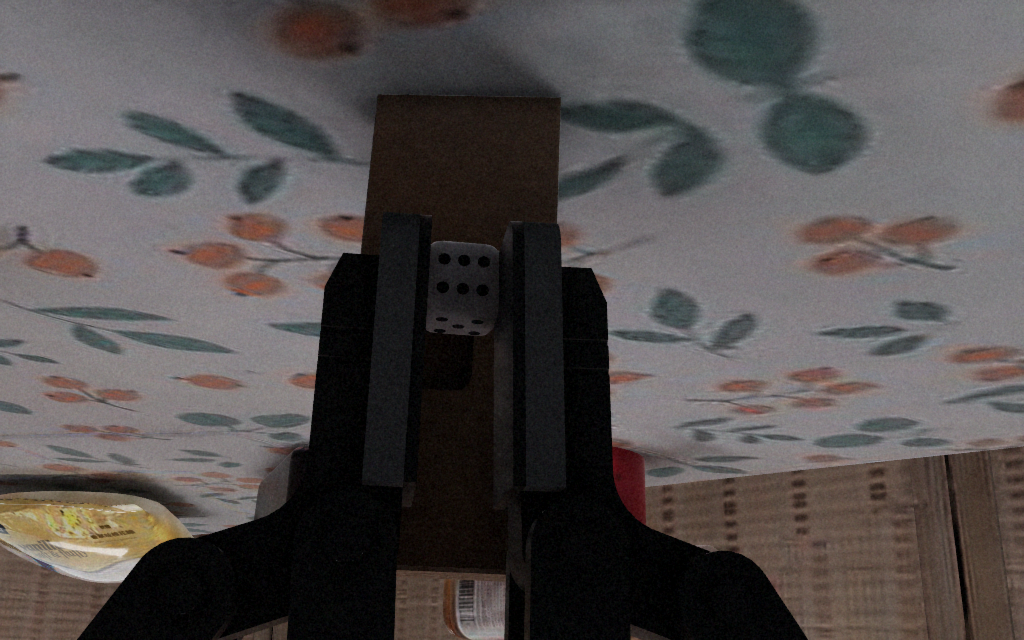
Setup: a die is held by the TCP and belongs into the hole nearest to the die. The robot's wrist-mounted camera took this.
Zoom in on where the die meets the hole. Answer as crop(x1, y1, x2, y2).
crop(350, 230, 590, 470)
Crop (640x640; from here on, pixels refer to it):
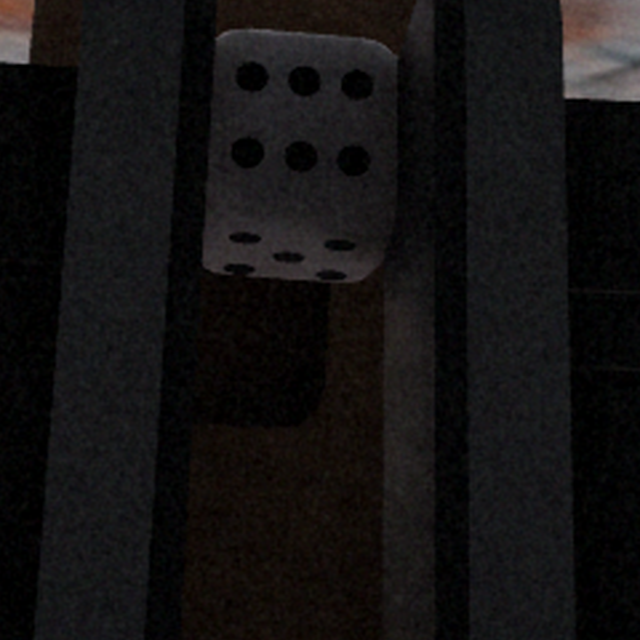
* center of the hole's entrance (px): (231, 332)
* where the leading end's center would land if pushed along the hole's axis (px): (331, 373)
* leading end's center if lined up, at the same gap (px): (164, 146)
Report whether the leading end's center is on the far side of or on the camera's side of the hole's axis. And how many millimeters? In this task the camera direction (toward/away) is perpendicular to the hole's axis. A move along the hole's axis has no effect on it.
camera's side, 5.3 mm
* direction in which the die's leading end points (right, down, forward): [-0.13, 0.33, 0.93]
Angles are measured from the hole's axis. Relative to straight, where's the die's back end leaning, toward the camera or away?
It's leaning toward the camera.
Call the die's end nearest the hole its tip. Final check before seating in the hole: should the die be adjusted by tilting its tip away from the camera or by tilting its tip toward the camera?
It should be adjusted by tilting its tip 3° toward the camera.
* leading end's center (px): (285, 194)
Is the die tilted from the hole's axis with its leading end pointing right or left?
left
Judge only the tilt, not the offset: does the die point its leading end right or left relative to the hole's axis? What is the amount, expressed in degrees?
left, 9°
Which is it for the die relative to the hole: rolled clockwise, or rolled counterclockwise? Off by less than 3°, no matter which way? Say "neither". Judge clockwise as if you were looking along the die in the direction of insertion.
neither
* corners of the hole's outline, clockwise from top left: (144, 239), (333, 244), (321, 428), (128, 422)
